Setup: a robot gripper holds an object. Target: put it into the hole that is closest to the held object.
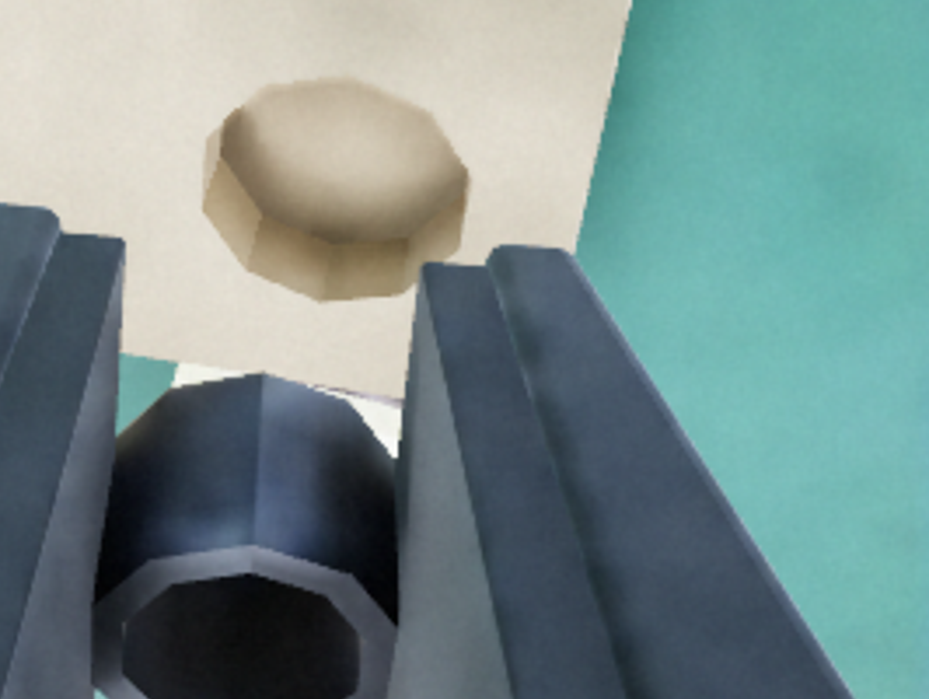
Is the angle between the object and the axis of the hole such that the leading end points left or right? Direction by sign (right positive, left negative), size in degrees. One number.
-7
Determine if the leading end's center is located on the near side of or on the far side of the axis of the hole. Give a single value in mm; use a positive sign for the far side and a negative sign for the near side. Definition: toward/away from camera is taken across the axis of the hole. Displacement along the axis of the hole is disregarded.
2
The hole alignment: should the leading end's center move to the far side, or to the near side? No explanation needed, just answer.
Near side
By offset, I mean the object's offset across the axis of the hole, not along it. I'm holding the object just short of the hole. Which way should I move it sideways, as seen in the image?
Right.
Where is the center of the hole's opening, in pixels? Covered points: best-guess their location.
(333, 194)
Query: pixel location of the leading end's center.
(252, 480)
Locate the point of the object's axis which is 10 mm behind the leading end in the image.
(242, 643)
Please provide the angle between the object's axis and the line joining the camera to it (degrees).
46
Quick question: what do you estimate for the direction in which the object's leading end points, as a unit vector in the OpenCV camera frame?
[0.03, -0.56, 0.83]
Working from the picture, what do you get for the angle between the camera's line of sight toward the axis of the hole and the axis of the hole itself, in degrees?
35
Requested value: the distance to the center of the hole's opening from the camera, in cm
9.6 cm
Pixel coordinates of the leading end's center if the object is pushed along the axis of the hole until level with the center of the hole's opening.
(313, 218)
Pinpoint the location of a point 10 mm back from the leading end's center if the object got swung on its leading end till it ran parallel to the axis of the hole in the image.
(214, 638)
